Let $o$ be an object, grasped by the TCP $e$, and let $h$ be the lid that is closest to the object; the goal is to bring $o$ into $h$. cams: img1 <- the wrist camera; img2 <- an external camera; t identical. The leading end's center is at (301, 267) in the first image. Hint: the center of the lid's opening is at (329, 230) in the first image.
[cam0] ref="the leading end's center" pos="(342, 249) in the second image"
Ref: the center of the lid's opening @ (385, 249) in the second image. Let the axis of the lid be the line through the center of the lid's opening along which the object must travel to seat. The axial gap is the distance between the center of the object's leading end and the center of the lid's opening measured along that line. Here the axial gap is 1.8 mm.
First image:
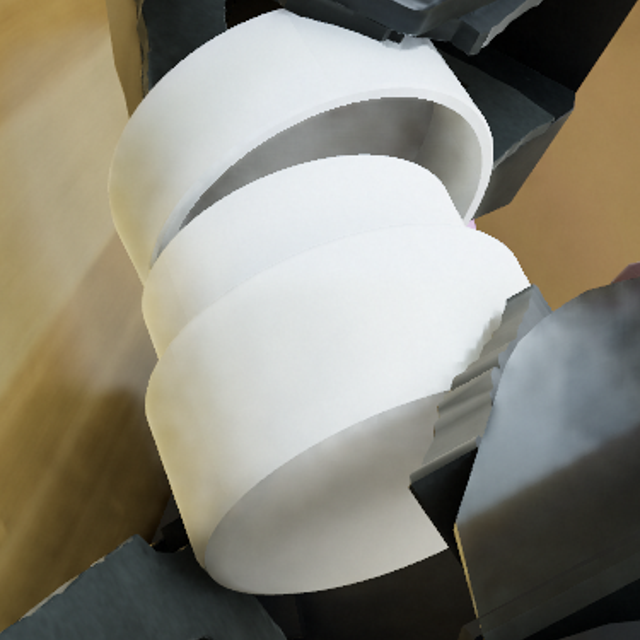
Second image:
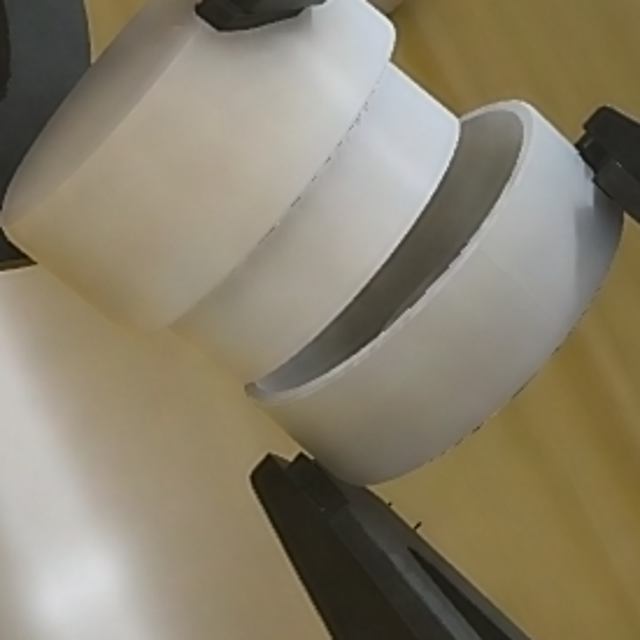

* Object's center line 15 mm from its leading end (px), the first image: (362, 408)
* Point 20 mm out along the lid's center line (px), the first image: (433, 407)
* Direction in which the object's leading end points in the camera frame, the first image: [-0.37, -0.82, 0.43]
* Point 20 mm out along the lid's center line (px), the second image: (213, 88)
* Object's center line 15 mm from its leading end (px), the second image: (206, 136)
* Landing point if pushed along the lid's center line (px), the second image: (358, 263)
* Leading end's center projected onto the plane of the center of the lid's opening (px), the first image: (292, 252)
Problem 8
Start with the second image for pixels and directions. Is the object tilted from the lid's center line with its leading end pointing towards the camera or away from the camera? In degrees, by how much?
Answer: 4° towards
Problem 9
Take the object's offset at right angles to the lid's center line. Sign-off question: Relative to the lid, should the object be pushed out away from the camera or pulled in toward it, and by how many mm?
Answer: In toward the camera, 2.9 mm
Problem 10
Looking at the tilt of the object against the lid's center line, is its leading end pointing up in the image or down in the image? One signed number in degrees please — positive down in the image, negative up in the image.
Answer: -3
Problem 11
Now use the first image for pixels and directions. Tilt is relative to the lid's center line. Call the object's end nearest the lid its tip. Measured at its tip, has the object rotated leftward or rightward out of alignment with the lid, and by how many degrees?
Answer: Rightward, 5°
